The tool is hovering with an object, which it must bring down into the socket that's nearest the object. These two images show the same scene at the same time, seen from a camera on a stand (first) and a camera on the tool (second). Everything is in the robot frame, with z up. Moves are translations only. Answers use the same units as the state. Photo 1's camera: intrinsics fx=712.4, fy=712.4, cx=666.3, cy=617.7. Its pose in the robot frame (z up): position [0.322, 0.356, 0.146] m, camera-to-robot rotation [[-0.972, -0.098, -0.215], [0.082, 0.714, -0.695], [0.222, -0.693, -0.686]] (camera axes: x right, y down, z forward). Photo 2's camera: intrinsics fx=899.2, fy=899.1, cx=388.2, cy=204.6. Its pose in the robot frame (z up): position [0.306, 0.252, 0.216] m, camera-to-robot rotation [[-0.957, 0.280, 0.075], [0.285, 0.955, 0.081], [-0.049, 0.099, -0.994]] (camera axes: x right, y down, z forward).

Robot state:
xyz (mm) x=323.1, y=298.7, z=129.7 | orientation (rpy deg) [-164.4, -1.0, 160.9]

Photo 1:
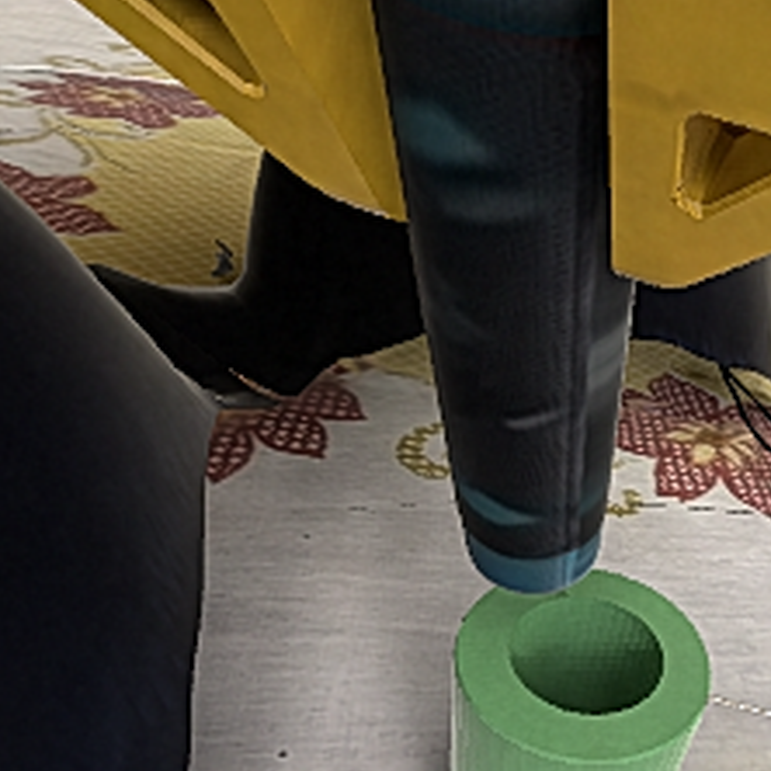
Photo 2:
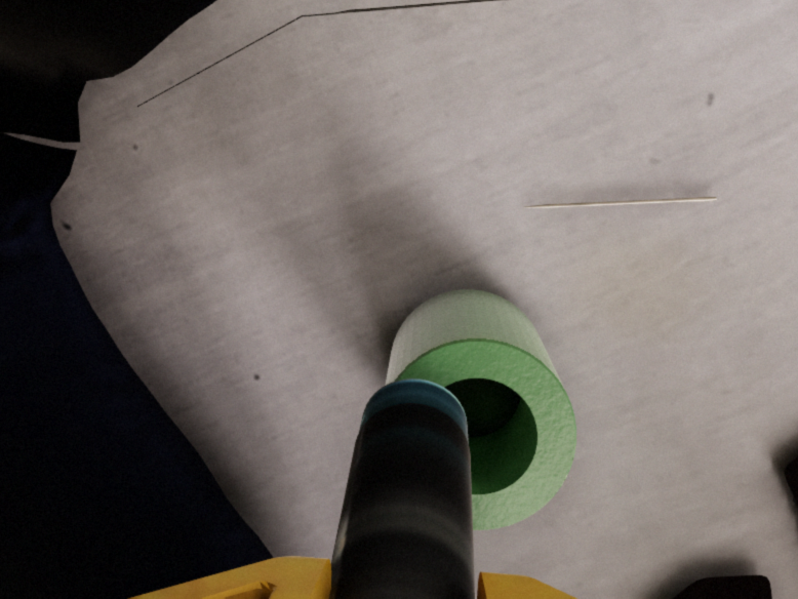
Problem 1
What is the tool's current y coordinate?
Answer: 298.7

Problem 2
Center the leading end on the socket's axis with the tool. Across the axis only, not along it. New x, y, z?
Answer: x=315.7, y=306.3, z=129.7

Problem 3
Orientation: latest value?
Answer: [-164.4, -1.0, 160.9]
